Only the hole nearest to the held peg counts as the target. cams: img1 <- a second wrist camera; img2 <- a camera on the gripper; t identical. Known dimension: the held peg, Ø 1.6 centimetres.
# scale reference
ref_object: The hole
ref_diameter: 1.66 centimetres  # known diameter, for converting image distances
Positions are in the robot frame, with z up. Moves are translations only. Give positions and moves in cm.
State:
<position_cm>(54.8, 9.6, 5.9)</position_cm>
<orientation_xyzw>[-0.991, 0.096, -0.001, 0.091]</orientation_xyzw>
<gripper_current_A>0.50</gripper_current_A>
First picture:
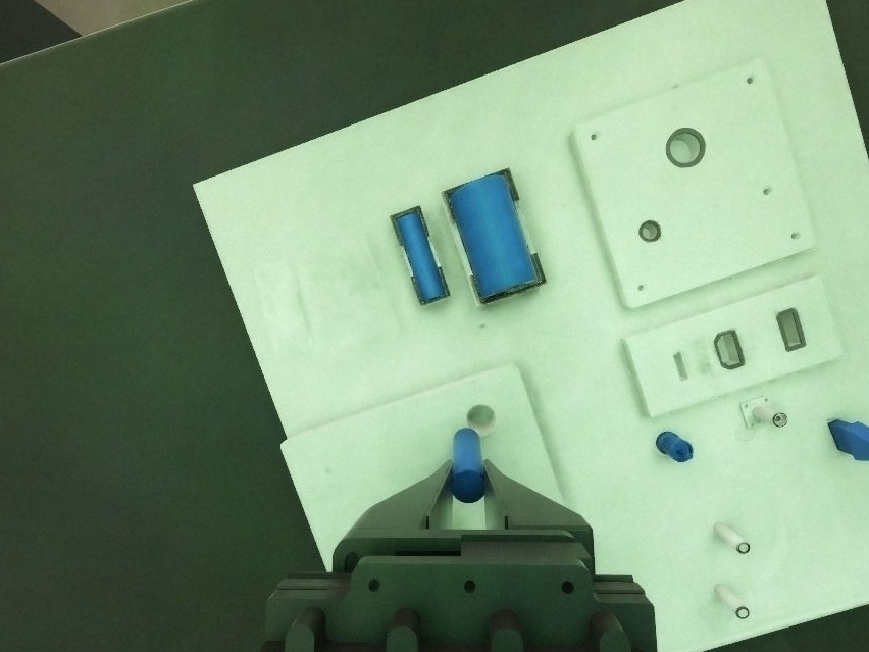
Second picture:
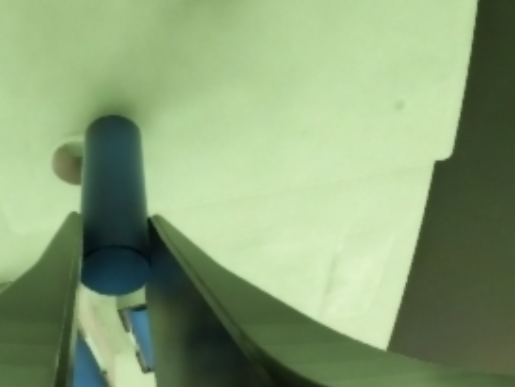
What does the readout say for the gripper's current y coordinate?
9.6
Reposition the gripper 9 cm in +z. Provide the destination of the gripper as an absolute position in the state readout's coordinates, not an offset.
(54.8, 9.6, 14.9)
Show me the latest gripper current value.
0.50 A
